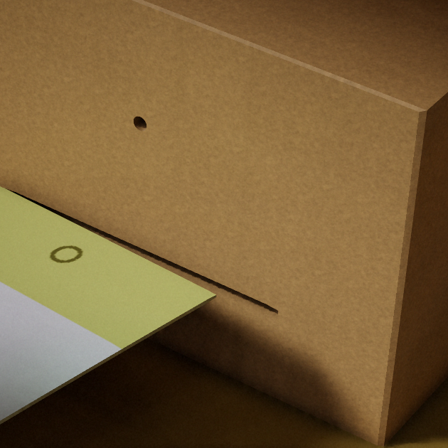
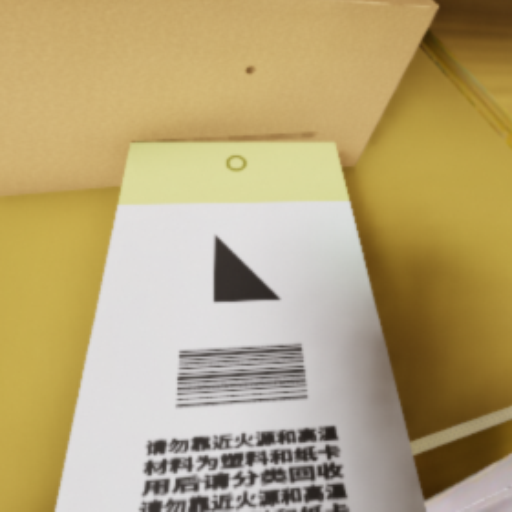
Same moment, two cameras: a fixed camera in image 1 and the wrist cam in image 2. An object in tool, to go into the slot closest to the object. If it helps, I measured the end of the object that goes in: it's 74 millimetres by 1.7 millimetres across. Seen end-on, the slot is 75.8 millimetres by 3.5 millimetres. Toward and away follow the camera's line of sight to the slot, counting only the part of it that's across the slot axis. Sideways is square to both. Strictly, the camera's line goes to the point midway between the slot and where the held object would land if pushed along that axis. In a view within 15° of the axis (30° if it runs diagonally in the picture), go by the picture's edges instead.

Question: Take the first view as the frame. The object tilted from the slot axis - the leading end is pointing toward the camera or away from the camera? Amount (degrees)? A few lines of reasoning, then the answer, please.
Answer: If it were straight, the object would be seen about 50° from end-on
It's seen about 60° from end-on
Its tail end leans 60 - 50 = 10° away from the camera, so its leading end points toward the camera
=> Toward, 10 degrees

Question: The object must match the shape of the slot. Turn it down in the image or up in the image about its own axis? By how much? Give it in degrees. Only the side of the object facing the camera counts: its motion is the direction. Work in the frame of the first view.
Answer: Down, 9 degrees

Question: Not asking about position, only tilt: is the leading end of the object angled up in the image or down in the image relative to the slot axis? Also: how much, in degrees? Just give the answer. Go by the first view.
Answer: Down, 8 degrees

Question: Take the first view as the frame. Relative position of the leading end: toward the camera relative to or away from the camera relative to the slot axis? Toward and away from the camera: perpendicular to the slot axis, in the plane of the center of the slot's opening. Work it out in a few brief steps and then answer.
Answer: The first view: leading end at x=101, y=238, slot at x=136, y=252
The second view: leading end at x=235, y=142, slot at x=231, y=139
Let g be the gap along the axis, d the offset away from the first view's camera, and s the offset downward in the first view
s ≈ -7.5 mm
In the first view it looks 4.0 mm out along the axis: 0.76 g + 0.65 d + 0.01 s = 4.0
In the second view it looks 1.1 mm across the axis (right is positive): -0.87 d + 0.49 s = 1.1
Solving: g = 10.1 mm, d = -5.5 mm
=> Toward
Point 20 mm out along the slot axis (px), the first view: x=82, y=296
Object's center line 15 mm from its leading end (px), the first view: x=48, y=267
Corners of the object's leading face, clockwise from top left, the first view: x=4, y=187, x=207, y=289, x=208, y=293, x=4, y=191
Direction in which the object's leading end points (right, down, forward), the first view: [0.69, -0.42, 0.60]
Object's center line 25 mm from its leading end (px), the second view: x=237, y=201
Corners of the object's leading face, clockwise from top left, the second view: x=137, y=141, x=328, y=141, x=328, y=143, x=138, y=143
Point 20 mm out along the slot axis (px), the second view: x=244, y=179
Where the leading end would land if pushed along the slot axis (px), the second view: x=229, y=123
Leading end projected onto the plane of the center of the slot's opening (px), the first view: x=128, y=216

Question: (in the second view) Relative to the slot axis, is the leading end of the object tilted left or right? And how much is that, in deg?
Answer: Right, 12 degrees

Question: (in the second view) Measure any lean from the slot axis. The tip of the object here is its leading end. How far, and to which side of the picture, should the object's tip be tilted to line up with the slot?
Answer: 12° to the left
